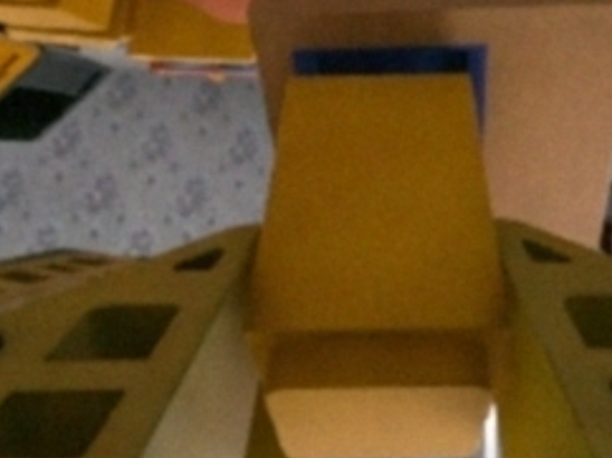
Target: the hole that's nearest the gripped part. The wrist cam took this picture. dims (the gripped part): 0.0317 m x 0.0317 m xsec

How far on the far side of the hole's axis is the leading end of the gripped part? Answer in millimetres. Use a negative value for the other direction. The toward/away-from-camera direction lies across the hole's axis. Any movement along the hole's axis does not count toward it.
-0.1
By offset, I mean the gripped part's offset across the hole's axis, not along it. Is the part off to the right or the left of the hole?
It's off to the left.
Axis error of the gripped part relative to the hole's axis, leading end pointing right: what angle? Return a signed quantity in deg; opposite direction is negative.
-1
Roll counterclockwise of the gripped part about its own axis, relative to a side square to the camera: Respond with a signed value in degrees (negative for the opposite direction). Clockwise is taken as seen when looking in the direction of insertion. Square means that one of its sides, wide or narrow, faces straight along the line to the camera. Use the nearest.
+1
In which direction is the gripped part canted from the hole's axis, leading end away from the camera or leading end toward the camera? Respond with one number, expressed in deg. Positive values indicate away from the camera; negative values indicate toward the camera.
-6
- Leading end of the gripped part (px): [381, 132]
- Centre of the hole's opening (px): [393, 118]
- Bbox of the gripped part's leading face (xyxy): [287, 73, 470, 183]
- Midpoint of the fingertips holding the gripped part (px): [380, 247]
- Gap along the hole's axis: 3.8 mm
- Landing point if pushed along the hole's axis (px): [381, 117]
